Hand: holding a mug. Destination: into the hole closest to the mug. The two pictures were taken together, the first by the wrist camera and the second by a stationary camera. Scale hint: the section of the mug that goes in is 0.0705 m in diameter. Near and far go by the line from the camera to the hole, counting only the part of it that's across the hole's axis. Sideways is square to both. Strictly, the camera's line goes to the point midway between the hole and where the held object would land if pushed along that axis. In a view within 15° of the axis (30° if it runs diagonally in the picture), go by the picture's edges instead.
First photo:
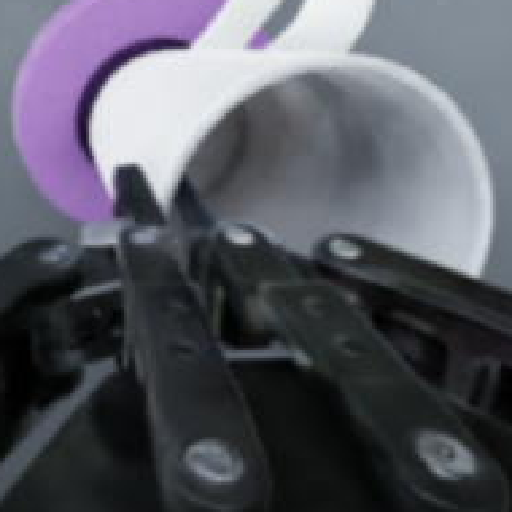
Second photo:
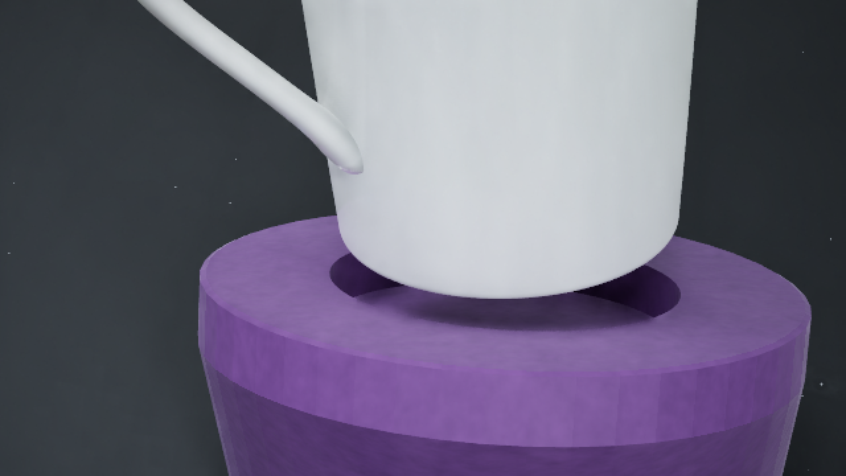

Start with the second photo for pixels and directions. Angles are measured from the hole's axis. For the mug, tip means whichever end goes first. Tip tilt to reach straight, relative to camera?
13.4° toward the camera.
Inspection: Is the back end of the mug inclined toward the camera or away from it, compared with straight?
The back end is inclined 13.4° toward the camera.
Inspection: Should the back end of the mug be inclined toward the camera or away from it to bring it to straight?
The back end should be inclined 13.4° away from the camera.
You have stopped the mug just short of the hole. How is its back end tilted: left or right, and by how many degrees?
Left, 5.1°
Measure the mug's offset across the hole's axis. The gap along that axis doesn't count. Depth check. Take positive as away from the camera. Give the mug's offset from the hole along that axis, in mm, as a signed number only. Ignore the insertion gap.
+3.3
